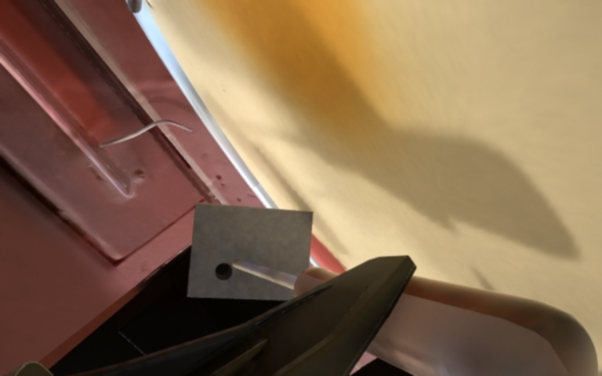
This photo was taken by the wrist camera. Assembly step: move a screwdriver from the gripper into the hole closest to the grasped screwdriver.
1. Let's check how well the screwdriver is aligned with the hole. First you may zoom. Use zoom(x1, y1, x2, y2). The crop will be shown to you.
zoom(190, 200, 290, 300)
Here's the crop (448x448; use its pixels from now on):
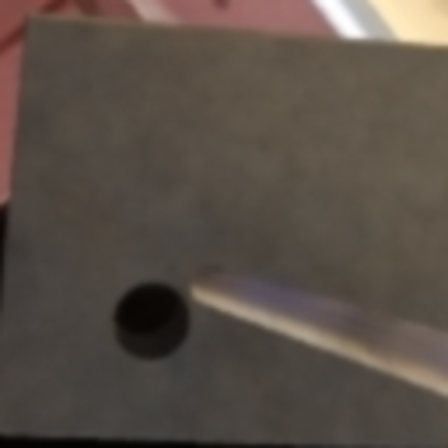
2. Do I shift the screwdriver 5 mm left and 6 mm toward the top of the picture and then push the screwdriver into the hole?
Not yet. That move goes the wrong way. Tilt the screwdriver's tail end 14.1 deg left, pivoting on its leading end. Shift the screwdriver 5 mm left and 6 mm toward the bottom of the picture. Then slide it straight in.
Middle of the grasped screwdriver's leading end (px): [208, 284]
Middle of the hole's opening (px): [151, 321]
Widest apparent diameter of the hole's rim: 79 px
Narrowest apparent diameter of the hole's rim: 75 px
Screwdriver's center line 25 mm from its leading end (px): [294, 313]
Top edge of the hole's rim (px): [151, 282]
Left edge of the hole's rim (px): [112, 322]
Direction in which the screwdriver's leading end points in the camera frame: [-0.45, 0.04, 0.89]
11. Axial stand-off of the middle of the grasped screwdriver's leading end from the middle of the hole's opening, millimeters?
Unclear when looking along the axis: about 6 to 30 mm. A side view would help.
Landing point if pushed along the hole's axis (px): [198, 269]
